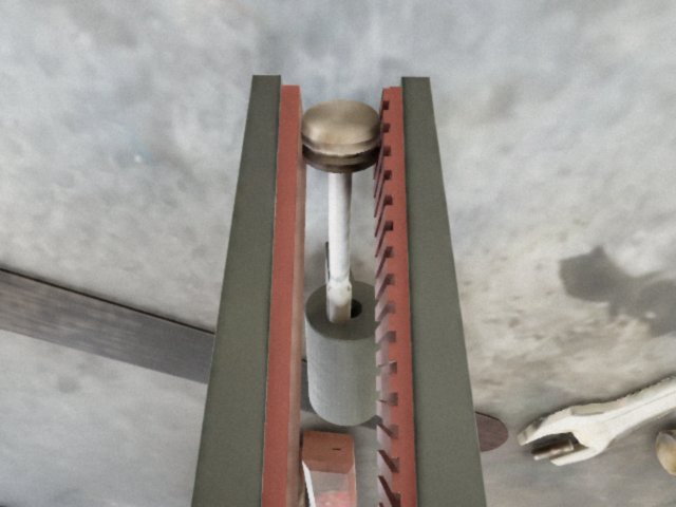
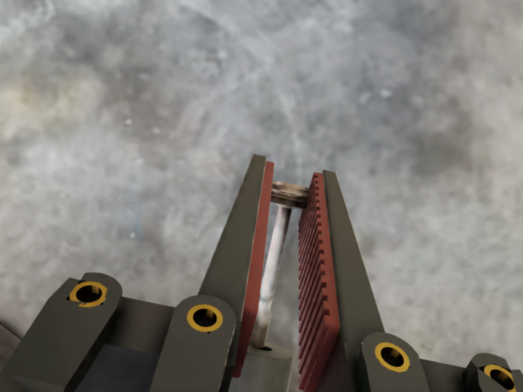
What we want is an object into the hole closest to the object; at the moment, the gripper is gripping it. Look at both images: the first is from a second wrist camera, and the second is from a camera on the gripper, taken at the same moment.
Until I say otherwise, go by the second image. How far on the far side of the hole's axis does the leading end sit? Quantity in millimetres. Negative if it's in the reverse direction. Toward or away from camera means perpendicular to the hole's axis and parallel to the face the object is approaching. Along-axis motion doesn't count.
-4.5
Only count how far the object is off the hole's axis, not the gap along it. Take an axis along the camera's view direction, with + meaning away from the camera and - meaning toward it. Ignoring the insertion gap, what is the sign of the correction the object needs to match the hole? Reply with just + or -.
+
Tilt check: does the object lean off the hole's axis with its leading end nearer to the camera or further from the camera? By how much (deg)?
further, 7°
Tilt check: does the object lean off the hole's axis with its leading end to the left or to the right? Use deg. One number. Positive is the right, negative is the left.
-1
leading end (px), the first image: [338, 315]
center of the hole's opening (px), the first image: [348, 308]
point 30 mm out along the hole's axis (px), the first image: [351, 212]
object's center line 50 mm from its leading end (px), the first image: [340, 143]
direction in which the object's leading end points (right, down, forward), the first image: [0.00, 0.72, 0.70]
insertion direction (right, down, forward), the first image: [-0.01, 0.80, 0.60]
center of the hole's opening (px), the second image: [261, 347]
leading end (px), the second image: [255, 344]
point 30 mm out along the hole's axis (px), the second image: [278, 262]
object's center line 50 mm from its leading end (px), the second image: [287, 199]
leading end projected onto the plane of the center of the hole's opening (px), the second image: [254, 349]
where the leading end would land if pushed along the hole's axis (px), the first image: [338, 319]
